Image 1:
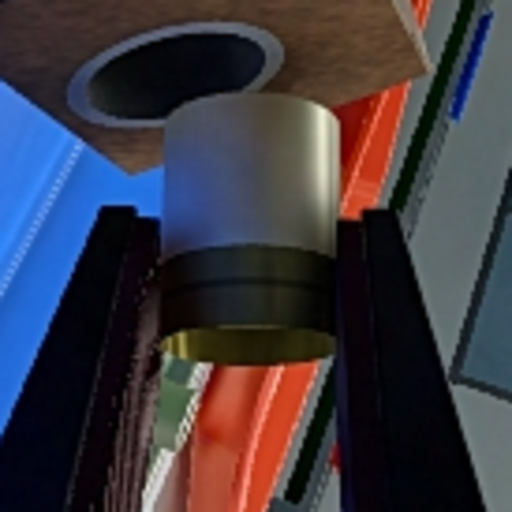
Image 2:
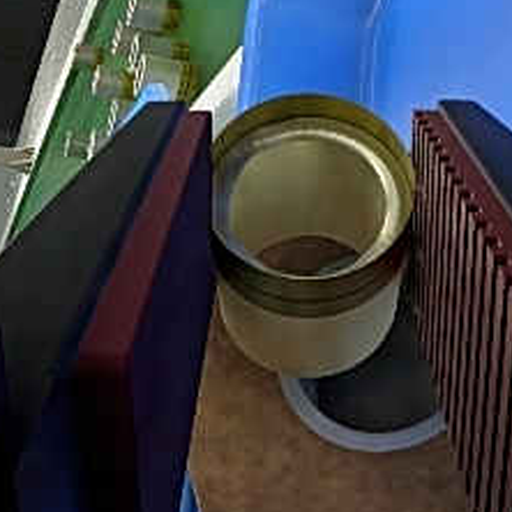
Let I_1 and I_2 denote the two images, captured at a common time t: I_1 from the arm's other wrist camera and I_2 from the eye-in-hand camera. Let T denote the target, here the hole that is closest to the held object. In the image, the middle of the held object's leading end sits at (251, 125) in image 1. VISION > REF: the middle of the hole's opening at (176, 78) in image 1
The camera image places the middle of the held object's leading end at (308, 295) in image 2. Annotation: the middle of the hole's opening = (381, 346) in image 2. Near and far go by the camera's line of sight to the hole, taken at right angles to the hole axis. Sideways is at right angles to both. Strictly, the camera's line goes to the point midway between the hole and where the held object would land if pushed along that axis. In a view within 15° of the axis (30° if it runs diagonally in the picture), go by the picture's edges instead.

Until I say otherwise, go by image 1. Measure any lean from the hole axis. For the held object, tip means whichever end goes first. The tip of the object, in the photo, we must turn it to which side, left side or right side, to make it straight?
left
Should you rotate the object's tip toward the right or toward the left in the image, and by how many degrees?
Toward the left, 13°
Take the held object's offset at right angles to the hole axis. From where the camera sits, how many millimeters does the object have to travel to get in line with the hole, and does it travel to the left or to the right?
8.2 mm, to the left
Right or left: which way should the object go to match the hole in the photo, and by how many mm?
Left, 8.2 mm
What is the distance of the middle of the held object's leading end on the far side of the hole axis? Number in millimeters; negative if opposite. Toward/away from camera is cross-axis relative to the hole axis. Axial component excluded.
+6.0
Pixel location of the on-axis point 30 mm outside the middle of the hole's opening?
(226, 293)
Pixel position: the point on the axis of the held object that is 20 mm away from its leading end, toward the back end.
(251, 270)
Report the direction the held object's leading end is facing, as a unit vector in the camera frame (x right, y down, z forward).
[0.01, -0.94, 0.35]
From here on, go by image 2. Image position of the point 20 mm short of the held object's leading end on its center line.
(307, 224)
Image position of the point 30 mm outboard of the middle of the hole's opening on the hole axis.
(335, 252)
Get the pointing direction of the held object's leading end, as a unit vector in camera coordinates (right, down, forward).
[0.02, 0.34, 0.94]
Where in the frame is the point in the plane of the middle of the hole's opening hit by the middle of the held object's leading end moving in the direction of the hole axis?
(318, 313)
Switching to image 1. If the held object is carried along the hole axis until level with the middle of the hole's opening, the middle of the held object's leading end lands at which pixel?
(240, 82)
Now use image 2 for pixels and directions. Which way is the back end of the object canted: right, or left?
It's canted right.
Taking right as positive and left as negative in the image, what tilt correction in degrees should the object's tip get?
12°
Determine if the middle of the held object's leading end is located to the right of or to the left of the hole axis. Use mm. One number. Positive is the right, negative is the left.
-5.3
